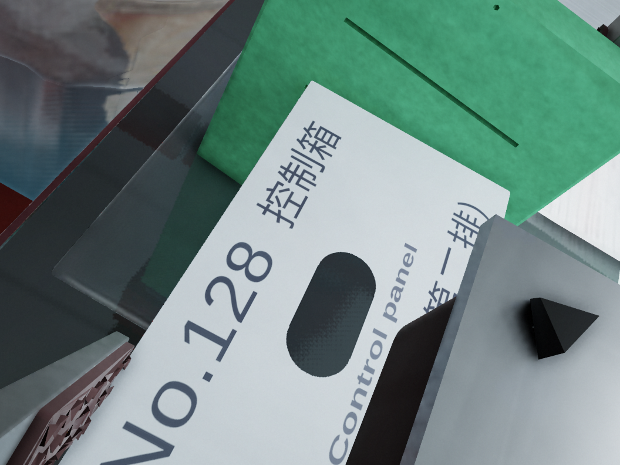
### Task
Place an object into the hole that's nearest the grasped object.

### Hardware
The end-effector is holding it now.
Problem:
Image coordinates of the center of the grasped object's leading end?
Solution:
(411, 136)
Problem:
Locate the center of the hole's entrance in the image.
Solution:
(432, 83)
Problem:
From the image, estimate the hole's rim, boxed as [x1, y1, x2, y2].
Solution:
[343, 16, 519, 147]
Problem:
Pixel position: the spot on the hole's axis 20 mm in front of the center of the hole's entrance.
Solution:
(414, 113)
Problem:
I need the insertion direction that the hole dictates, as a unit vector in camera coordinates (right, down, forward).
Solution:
[0.40, -0.64, 0.66]
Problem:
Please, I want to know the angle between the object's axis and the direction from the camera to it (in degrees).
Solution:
43°
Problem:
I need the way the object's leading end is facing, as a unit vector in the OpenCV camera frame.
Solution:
[0.35, -0.68, 0.64]
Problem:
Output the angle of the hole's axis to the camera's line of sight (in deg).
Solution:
36°
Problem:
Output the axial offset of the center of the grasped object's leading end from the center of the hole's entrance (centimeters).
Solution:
2.81 cm
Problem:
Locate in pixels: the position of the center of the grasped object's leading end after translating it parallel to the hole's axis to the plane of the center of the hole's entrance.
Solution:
(435, 92)
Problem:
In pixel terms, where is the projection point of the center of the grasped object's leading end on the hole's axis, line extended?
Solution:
(407, 126)
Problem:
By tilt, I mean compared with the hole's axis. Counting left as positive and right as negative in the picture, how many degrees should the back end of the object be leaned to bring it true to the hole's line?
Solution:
4°
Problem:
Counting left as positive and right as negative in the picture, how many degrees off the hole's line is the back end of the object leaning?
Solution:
-4°
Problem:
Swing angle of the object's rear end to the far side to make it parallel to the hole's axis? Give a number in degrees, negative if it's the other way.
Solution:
-1
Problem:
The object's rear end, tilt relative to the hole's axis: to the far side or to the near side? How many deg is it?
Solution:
far side, 1°
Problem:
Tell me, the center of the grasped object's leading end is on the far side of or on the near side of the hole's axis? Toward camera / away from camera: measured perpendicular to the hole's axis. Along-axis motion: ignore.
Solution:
far side
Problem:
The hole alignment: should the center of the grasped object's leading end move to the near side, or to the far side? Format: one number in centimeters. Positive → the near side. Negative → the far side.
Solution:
0.30
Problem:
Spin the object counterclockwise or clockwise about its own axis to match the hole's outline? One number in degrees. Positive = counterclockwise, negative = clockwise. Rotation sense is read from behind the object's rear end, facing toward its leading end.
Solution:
-5
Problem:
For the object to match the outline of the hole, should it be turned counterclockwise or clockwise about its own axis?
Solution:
clockwise
